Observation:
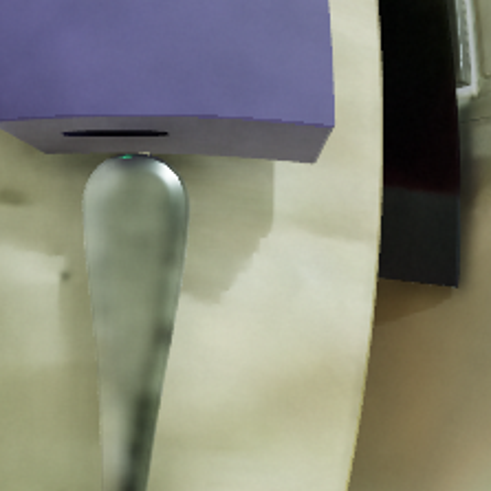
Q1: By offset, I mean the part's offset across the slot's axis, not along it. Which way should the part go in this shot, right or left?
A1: It should go left.

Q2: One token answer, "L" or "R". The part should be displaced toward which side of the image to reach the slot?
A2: L
